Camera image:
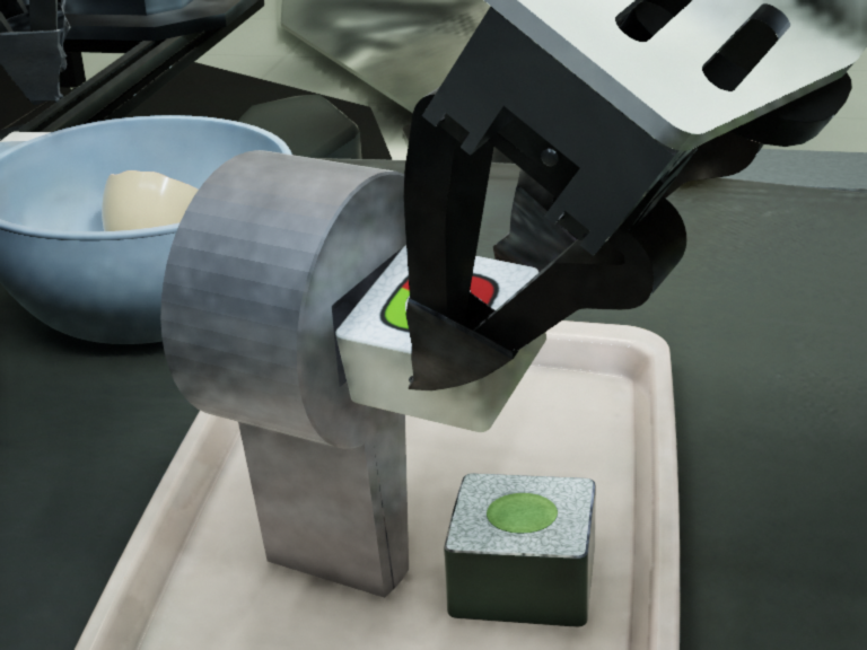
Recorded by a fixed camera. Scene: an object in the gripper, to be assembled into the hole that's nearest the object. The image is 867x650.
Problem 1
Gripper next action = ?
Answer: Turn the object 12 degrees clockwise, as seen from its rear end. Shift the object 0.002 m up in the image and 0.001 m farther from the camera. Then guide it straight in.
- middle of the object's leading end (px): (377, 320)
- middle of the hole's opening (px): (376, 311)
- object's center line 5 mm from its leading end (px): (395, 324)
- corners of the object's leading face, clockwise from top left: (405, 241), (418, 307), (348, 401), (331, 334)
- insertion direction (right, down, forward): [-0.88, -0.18, 0.44]
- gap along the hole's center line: 0.001 m
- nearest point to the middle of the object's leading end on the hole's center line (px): (380, 312)
